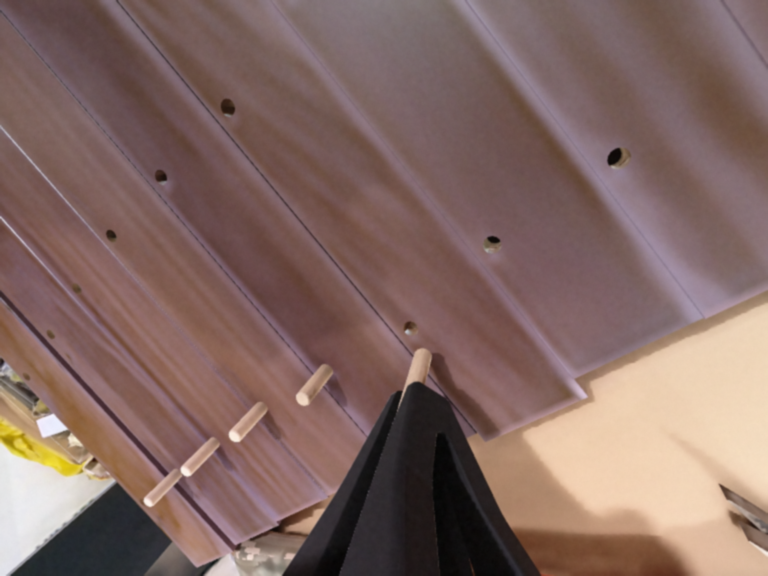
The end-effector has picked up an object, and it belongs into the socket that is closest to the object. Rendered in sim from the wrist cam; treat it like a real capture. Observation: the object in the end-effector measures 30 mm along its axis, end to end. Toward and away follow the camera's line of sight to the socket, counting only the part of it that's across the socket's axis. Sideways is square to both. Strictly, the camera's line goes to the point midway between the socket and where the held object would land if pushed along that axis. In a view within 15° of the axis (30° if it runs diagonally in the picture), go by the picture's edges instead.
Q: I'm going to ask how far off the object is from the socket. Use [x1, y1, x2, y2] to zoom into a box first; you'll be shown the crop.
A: [380, 290, 480, 390]
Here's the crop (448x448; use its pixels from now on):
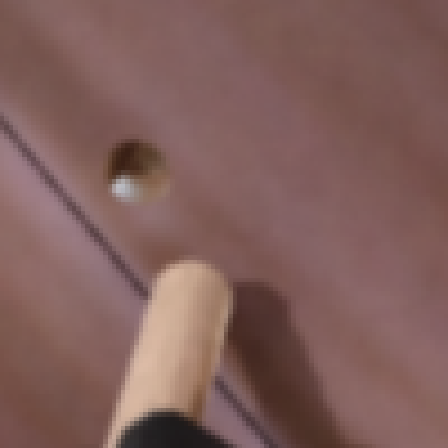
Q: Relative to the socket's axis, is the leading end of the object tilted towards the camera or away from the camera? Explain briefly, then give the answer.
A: If it were straight, the object would be seen about 32° from end-on
It's seen about 40° from end-on
Its back end leans 40 - 32 = 8° away from the camera, so its leading end points towards the camera
So: Towards
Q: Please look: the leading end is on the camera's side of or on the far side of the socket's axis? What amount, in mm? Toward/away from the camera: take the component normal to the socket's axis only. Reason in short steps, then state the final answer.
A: Leading end at (195, 287), socket at (137, 173)
Gap along the axis ≈ 8.3 mm
Pushed straight in, it lands at (219, 234)
Its miss has a component of 16.2 px away from the camera
Scale that way ≈ 11.21 px/mm
Offset = 16.2 / 11.21 = 1.4 mm
So: 1.4 mm to the far side
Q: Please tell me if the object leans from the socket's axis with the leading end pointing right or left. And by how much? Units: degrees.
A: 6° left
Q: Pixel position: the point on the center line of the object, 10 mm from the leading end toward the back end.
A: (170, 378)
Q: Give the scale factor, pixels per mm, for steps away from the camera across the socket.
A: 11.2
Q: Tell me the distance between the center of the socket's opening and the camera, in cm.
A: 14.4 cm
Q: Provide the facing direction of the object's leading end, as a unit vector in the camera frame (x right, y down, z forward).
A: [0.25, -0.49, 0.83]
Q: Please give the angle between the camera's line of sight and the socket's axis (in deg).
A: 30
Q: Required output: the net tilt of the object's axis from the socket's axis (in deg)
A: 9
